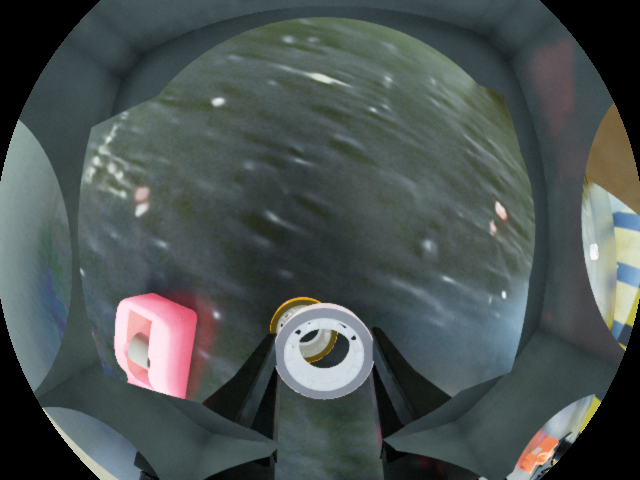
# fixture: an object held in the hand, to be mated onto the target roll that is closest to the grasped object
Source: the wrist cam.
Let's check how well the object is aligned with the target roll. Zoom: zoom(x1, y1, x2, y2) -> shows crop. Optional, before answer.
zoom(220, 220, 410, 410)
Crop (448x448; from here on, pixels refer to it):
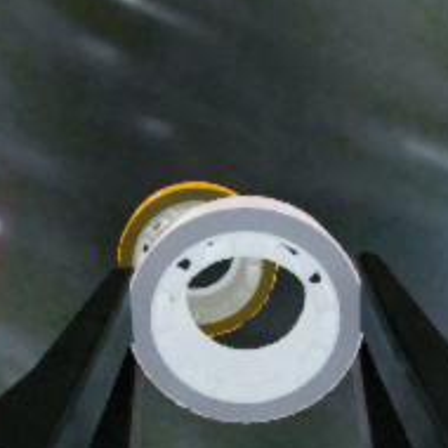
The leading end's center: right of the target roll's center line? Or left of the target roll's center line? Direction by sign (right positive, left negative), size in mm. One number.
8.7
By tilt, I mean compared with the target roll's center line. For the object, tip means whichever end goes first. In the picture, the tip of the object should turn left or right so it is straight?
left
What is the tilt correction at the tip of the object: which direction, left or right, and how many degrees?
Left, 8°
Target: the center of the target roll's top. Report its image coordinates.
(198,264)
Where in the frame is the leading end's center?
(245,296)
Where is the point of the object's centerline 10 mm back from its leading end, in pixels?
(245,310)
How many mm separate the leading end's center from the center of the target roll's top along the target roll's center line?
Unclear when looking along the axis: about 25 to 41 mm. A side view would help.
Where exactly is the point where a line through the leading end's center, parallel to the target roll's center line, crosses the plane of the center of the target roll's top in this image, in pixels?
(231,264)
